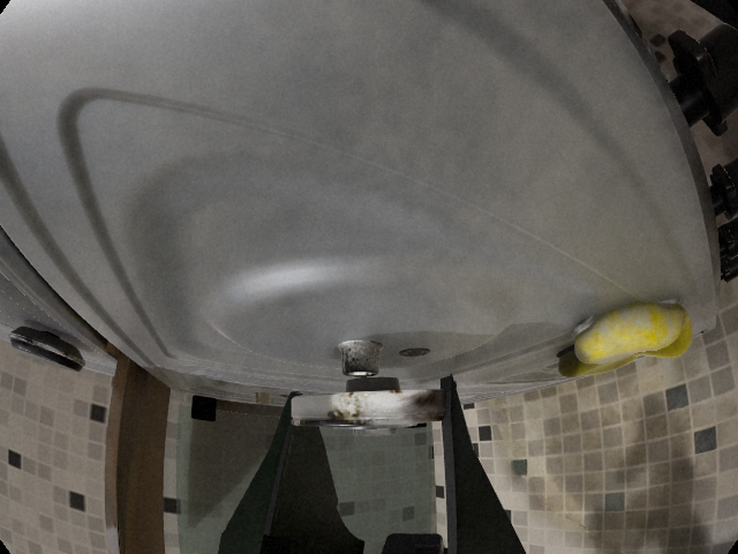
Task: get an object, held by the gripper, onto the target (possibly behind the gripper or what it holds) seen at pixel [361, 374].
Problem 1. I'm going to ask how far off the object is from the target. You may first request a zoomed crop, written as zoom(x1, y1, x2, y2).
zoom(320, 350, 440, 470)
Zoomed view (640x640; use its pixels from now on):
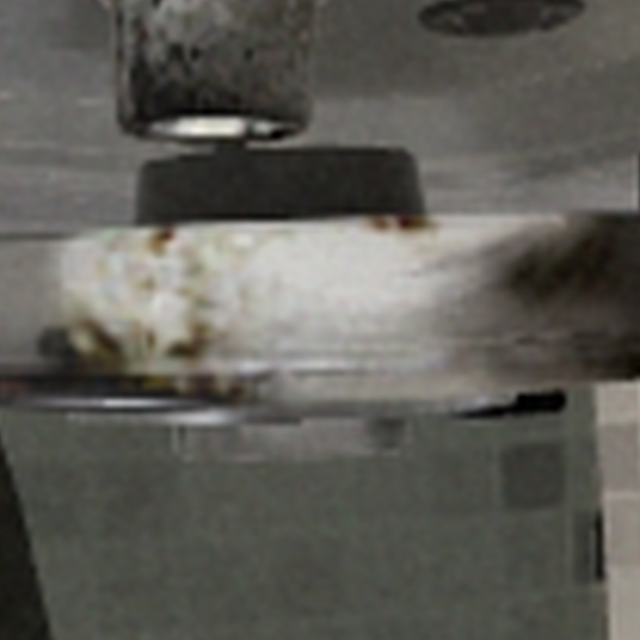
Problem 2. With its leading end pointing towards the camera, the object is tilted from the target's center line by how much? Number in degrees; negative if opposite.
1
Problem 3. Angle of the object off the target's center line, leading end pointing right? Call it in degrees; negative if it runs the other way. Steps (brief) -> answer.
Leading end at (277, 165)
20 mm back along its center line: (287, 416)
If it were straight, that would be at (282, 416)
The difference has a component of 5.1 px right
At about 13.14 px/mm, that's 5.1 / 13.14 = 0.4 mm
Its back end leans asin(0.4 / 20) = 1° that way, so its leading end points left
Answer: -1
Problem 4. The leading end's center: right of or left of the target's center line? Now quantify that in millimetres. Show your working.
Leading end at (277, 165), target at (215, 131)
Gap along the axis ≈ 2.3 mm
Pushed straight on, it lands at (276, 137)
Its miss has a component of 60.7 px right
Scale that way ≈ 12.85 px/mm
Offset = 60.7 / 12.85 = 4.7 mm
Answer: right, 4.7 mm
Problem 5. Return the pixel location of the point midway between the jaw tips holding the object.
(300, 260)
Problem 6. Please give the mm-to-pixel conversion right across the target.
13.0
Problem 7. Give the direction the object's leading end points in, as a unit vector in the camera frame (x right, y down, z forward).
[-0.04, -0.89, 0.45]
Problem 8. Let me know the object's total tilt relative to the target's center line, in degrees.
1°
